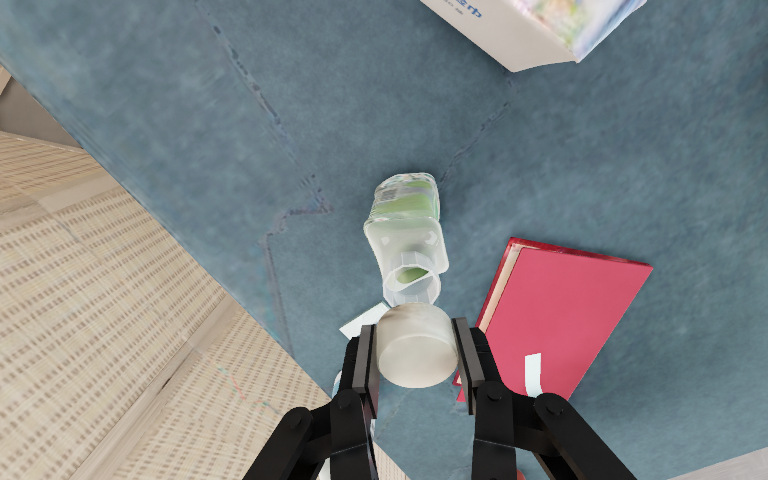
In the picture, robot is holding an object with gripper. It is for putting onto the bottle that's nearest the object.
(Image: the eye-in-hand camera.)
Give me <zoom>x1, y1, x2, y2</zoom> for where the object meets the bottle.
<zoom>310, 220, 490, 400</zoom>
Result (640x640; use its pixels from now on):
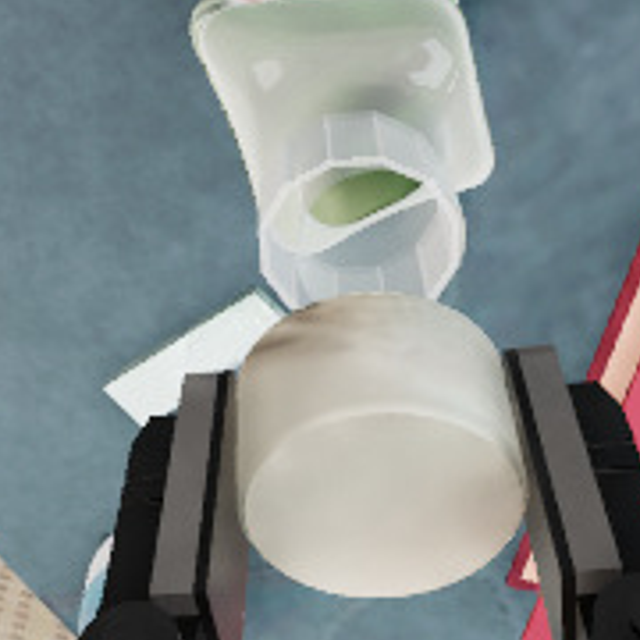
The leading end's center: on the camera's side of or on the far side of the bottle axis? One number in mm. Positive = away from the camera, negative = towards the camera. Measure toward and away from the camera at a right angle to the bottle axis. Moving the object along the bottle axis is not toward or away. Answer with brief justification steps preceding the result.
Leading end at [369, 393], bottle at [360, 245]
Gap along the axis ≈ 24.2 mm
Pushed straight on, it lands at [359, 295]
Its miss has a component of 49.2 px away from the camera
Scale that way ≈ 5.19 px/mm
Offset = 49.2 / 5.19 = 9.5 mm
Final answer: +9.5
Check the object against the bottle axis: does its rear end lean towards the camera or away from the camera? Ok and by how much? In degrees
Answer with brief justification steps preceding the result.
If it were straight, the object would be seen about 40° from end-on
It's seen about 47° from end-on
Its rear end leans 47 - 40 = 7° away from the camera, so its leading end points towards the camera
Final answer: Away, 7°
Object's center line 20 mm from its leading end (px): [382, 511]
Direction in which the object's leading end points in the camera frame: [0.00, -0.50, 0.86]
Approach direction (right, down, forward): [0.02, -0.40, 0.92]
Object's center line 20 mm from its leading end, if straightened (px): [381, 498]
